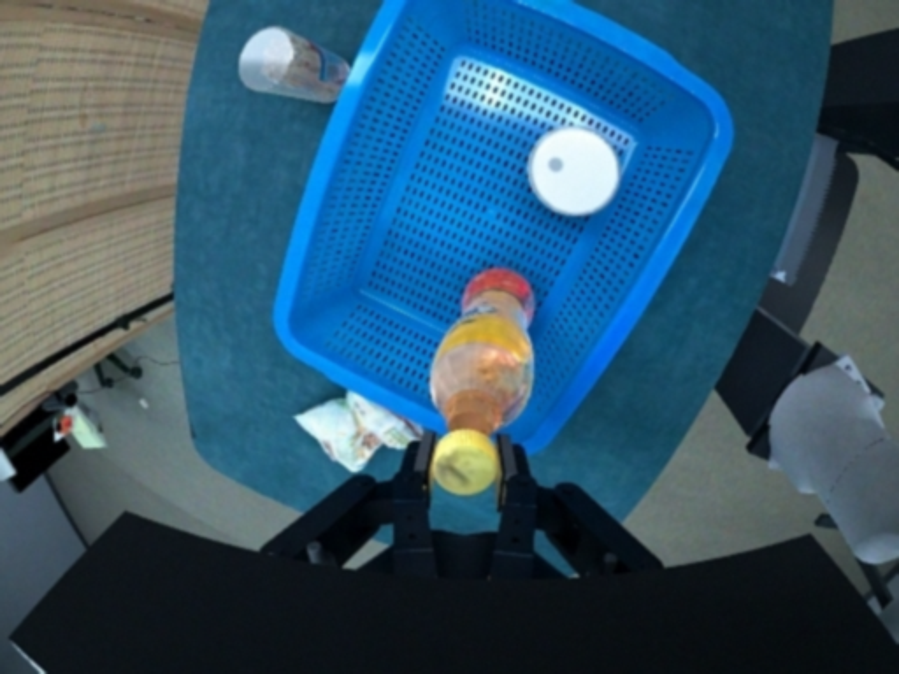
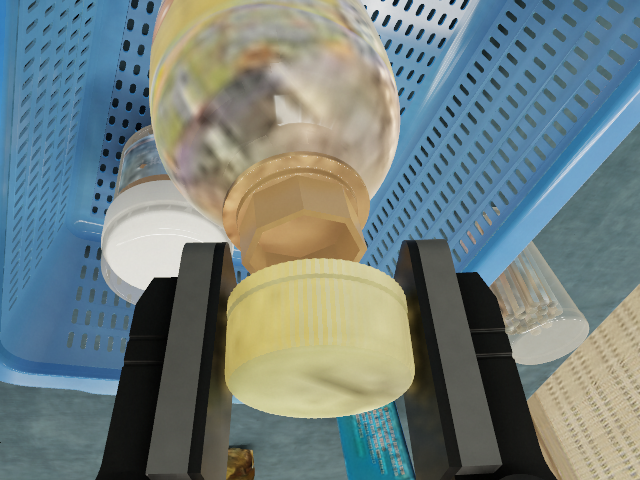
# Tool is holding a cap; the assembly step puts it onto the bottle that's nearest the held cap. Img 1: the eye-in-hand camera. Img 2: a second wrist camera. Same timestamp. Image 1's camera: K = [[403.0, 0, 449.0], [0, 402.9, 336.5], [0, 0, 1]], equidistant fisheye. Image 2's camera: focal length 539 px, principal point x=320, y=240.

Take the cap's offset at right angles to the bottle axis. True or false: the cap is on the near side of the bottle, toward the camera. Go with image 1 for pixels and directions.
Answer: False
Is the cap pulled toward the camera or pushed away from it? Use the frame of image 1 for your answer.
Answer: pushed
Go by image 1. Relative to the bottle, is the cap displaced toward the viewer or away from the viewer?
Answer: Away from the viewer
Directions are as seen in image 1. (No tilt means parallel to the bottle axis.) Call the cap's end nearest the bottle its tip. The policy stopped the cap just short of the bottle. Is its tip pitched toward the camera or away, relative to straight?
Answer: Its tip is pitched away from the camera.
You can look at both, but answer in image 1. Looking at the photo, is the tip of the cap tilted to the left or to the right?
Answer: To the left.
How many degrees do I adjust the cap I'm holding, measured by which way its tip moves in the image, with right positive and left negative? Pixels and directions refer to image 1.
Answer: 6°
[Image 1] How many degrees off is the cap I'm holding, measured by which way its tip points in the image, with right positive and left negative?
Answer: -6°
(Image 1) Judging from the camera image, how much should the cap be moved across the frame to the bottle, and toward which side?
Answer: 1 mm toward the left
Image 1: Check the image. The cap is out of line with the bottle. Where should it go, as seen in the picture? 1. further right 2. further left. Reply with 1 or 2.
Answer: 2
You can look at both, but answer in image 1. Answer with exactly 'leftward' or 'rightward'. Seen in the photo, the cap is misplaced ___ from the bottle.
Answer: rightward
